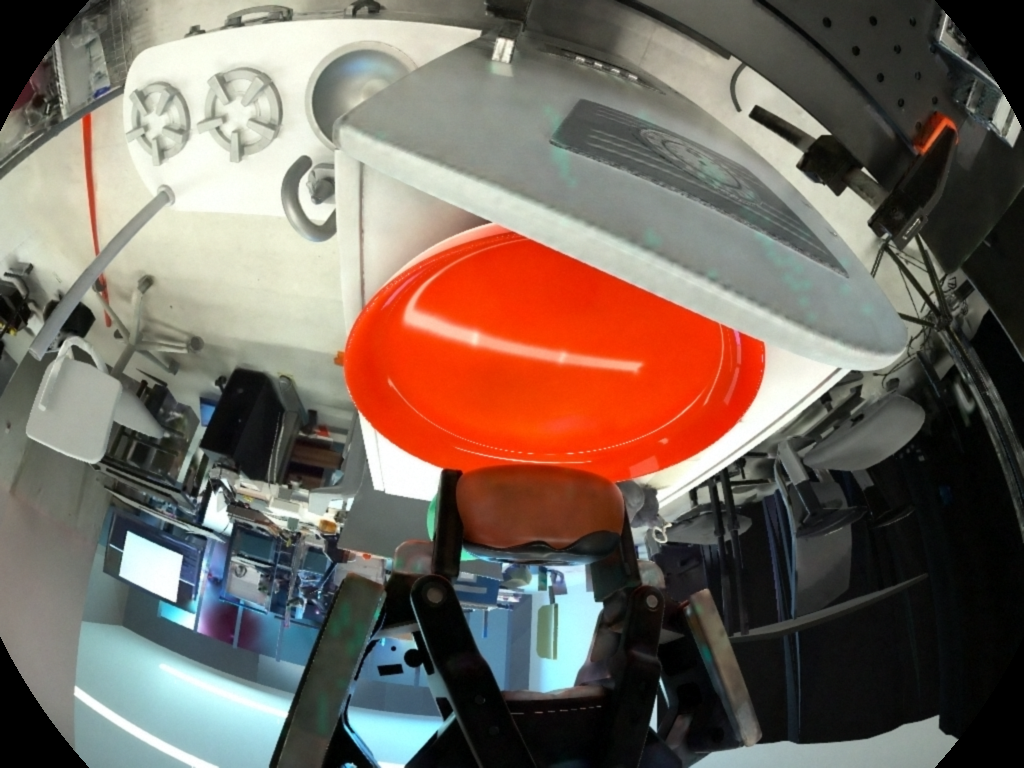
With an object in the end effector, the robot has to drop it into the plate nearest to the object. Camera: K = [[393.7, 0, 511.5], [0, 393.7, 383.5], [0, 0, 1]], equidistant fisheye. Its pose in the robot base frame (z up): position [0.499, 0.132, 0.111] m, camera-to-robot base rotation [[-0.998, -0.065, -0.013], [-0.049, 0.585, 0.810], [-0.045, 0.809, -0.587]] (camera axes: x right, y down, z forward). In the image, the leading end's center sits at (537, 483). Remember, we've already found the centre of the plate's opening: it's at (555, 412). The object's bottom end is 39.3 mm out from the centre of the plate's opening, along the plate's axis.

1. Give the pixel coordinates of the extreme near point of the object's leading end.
(534, 461)
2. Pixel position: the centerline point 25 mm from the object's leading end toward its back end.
(532, 554)
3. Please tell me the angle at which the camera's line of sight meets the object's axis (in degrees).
76 degrees
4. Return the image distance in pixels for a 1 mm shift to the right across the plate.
2.3
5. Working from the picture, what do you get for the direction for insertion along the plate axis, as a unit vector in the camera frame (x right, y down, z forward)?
[0.04, -0.81, 0.59]
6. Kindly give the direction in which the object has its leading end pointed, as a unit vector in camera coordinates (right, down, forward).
[0.08, -0.88, 0.47]
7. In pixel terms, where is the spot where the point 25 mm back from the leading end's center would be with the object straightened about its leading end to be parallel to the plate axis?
(535, 552)
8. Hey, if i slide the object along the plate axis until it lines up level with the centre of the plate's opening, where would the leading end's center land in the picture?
(538, 392)
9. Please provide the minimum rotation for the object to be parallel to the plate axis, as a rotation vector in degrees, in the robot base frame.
[8, -1, 0]
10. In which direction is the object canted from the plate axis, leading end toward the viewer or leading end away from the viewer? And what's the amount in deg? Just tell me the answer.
toward, 8 degrees
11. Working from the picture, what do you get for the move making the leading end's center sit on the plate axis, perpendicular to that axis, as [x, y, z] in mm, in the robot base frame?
[-8.9, 14.1, 0.0]
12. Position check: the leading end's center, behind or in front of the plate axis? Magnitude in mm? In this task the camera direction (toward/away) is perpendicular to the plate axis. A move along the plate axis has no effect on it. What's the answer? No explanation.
in front, 15.1 mm
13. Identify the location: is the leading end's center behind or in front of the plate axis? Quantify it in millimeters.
in front, 15.1 mm
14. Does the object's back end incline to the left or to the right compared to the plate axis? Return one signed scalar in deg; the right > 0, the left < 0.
-2
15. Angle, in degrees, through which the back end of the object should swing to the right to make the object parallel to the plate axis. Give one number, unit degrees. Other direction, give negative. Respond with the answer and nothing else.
2
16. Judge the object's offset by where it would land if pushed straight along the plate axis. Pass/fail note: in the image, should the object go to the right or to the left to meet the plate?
To the right
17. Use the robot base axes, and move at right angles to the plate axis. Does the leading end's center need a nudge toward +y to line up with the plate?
yes
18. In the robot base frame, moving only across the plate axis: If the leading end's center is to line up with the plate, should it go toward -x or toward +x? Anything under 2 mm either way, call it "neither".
-x
